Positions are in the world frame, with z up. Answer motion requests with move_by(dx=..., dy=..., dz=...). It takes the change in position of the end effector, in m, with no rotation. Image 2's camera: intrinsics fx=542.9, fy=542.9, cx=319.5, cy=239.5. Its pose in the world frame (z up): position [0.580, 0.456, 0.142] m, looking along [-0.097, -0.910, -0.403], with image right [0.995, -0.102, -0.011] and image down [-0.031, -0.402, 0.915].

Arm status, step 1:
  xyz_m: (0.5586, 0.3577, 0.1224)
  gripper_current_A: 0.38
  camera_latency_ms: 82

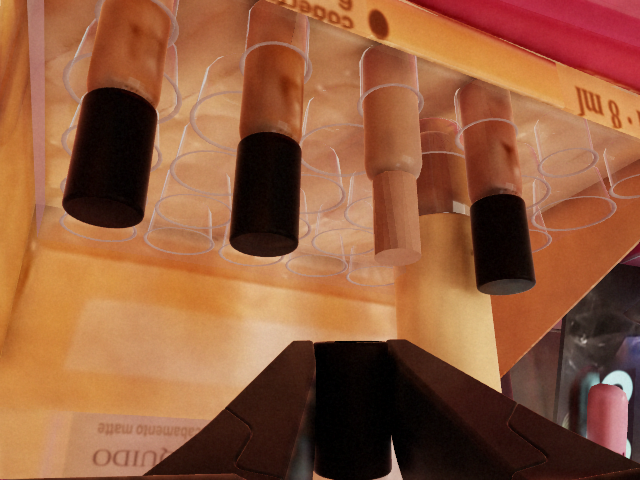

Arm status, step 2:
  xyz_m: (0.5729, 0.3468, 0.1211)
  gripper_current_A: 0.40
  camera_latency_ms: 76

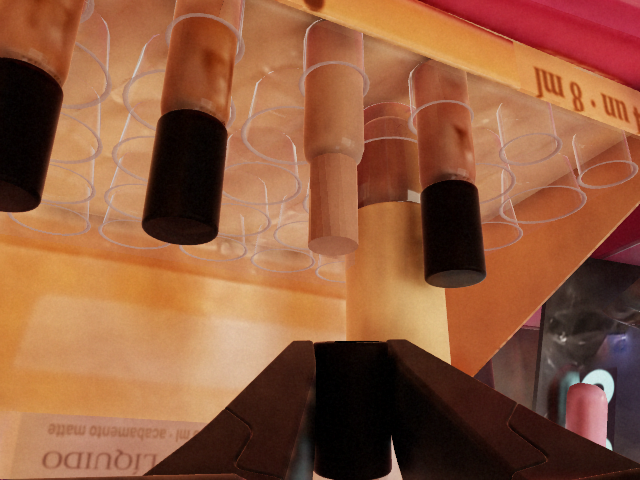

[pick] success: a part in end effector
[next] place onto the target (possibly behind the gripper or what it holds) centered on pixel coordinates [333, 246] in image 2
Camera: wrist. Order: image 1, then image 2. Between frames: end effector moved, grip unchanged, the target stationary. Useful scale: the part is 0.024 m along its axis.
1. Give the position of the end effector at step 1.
(0.5586, 0.3577, 0.1224)

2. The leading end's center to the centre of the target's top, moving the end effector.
move_by(dx=-0.0038, dy=-0.0042, dz=-0.0220)

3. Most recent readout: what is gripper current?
0.40 A

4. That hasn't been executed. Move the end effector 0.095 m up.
move_by(dx=0.0000, dy=0.0000, dz=0.0950)
